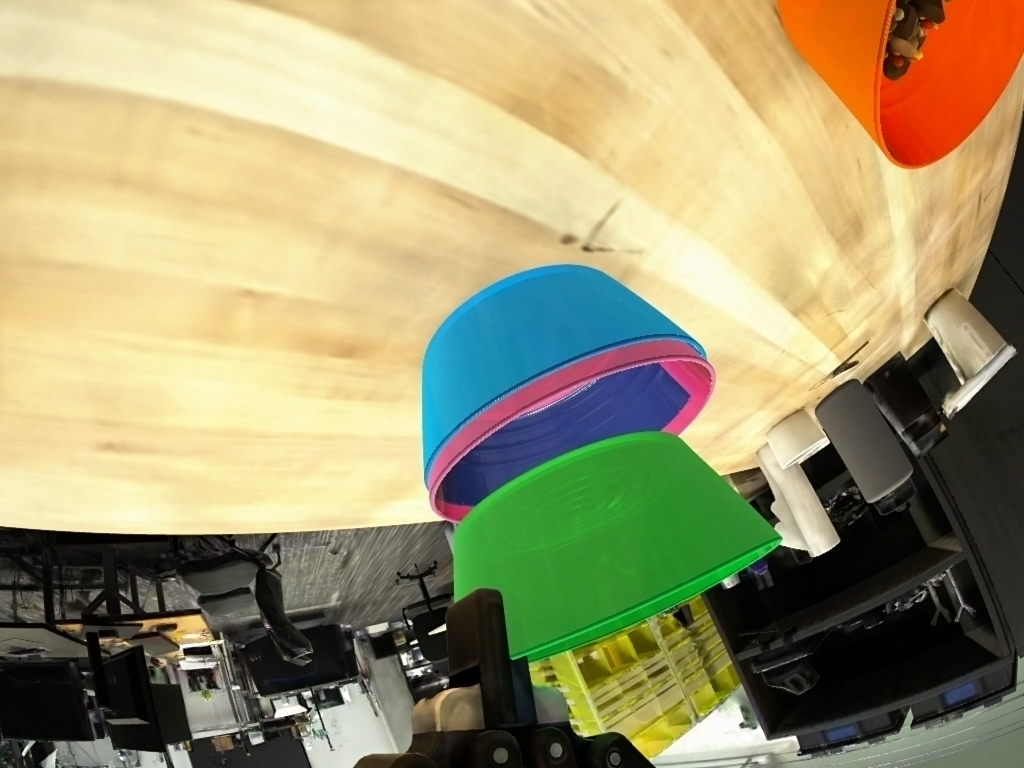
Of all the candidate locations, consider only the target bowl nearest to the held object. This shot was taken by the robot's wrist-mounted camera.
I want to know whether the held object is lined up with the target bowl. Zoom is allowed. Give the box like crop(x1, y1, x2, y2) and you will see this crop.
crop(260, 190, 800, 730)
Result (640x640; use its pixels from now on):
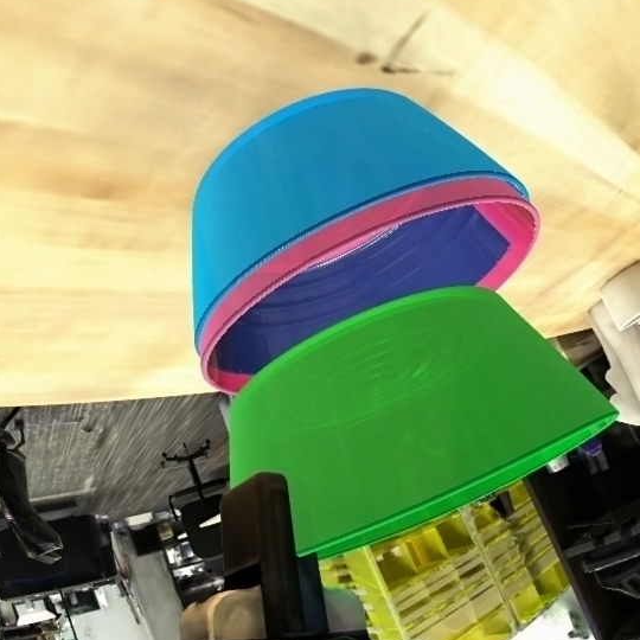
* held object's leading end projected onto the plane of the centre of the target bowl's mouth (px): [354, 329]
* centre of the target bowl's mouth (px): [380, 316]
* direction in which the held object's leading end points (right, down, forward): [-0.32, -0.76, 0.57]
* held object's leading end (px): [372, 368]
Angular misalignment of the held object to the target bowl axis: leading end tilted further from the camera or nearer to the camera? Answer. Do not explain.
further
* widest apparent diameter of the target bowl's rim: 361 px
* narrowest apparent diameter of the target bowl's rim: 119 px
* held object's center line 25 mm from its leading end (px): [402, 439]
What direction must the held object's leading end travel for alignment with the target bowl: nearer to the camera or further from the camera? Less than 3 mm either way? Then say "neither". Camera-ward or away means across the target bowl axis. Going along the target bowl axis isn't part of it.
neither
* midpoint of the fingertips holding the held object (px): [260, 484]
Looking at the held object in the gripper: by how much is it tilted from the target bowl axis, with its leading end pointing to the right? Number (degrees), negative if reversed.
+1.1
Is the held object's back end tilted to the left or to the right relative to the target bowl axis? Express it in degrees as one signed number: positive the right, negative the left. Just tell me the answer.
-1.1
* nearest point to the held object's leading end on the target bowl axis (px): [399, 355]
